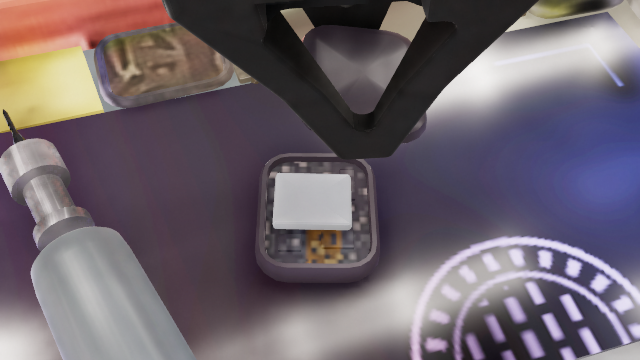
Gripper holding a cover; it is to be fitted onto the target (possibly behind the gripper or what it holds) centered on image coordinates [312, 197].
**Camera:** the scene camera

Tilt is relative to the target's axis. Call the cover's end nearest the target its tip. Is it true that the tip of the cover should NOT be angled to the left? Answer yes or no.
yes
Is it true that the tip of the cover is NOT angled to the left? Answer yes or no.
no
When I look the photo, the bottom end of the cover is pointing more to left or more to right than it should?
left
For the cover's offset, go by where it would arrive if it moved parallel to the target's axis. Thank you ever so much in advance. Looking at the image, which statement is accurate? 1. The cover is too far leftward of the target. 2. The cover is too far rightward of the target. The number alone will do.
2
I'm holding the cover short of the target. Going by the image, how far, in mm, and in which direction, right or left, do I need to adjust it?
12.0 mm, left
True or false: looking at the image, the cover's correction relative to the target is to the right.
False
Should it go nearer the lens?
Yes
